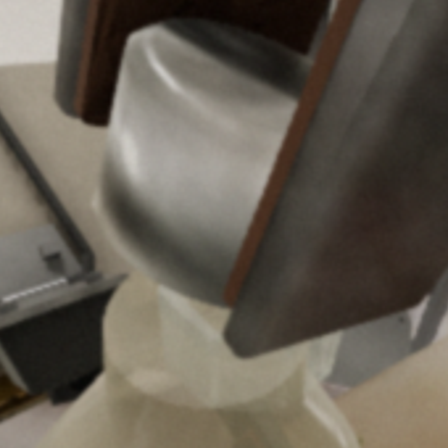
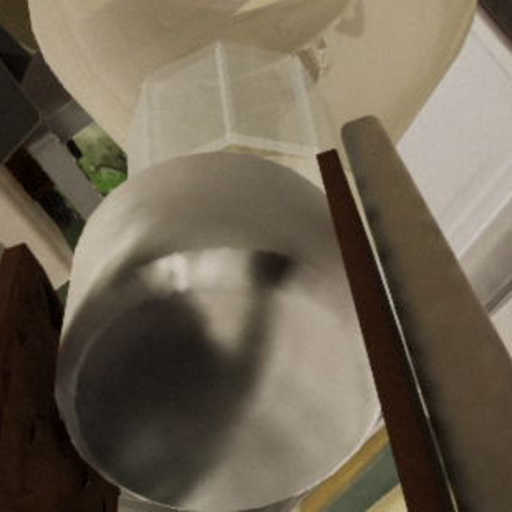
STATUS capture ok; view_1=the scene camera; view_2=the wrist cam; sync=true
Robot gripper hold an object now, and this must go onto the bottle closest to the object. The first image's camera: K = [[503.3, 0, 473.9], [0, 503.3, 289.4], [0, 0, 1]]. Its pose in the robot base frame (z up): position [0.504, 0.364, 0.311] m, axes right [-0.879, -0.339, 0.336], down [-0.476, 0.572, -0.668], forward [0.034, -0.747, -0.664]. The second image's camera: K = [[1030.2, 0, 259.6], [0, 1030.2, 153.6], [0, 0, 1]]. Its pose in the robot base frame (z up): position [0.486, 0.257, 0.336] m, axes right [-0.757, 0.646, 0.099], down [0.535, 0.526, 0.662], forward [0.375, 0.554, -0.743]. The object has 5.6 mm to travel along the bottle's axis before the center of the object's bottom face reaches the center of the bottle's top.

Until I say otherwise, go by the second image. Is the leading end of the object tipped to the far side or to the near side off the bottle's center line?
far side
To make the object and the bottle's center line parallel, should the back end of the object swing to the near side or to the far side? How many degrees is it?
15.1° to the far side
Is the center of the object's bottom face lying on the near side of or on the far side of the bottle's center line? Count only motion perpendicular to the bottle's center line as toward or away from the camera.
far side
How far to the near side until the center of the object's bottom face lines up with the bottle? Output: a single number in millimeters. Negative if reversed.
3
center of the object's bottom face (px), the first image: (237, 227)
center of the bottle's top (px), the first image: (262, 273)
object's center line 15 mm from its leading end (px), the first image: (276, 128)
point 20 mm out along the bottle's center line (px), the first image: (273, 148)
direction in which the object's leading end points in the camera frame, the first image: [-0.53, 0.69, 0.49]
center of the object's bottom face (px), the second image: (215, 278)
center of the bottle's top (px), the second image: (241, 220)
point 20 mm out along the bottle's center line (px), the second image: (259, 371)
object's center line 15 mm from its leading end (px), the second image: (221, 368)
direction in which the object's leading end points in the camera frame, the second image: [-0.07, -0.45, 0.89]
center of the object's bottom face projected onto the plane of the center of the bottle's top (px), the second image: (212, 239)
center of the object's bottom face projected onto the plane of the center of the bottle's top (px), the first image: (236, 258)
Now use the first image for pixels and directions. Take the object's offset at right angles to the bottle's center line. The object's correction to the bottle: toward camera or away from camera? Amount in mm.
Toward camera, 3 mm.
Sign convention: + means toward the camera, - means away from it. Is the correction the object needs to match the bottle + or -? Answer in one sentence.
The correction is +.
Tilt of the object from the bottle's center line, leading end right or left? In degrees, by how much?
14.2° left
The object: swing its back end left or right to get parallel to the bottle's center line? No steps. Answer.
left
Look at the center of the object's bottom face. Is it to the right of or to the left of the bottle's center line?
left
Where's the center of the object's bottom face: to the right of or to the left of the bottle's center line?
left
